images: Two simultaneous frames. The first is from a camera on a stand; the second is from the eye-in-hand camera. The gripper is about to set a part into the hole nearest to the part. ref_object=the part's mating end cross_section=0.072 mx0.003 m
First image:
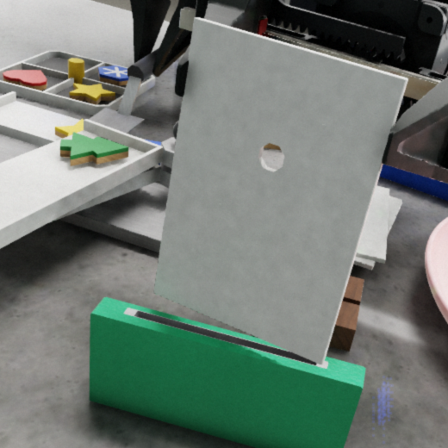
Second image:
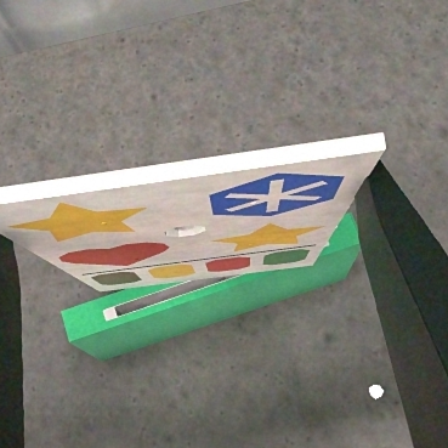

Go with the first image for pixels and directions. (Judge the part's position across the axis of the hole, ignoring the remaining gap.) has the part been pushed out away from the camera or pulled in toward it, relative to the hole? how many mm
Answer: pulled in toward the camera, 1.0 mm
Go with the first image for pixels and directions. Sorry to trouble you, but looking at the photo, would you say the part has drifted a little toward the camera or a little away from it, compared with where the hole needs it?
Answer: toward
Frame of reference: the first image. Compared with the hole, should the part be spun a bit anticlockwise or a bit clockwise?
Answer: anticlockwise
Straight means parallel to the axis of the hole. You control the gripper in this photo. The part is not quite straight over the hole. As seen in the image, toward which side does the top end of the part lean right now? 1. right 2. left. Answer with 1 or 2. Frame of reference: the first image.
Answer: 1
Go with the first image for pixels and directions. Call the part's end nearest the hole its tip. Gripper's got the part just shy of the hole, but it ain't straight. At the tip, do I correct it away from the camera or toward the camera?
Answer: Away
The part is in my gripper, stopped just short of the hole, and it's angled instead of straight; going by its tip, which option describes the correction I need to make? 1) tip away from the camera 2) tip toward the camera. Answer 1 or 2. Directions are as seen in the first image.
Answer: 1
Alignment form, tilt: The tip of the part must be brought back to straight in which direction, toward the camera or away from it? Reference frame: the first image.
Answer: The tip must be brought back 6.2° away from the camera.
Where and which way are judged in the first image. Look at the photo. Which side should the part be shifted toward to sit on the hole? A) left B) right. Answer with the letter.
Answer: A
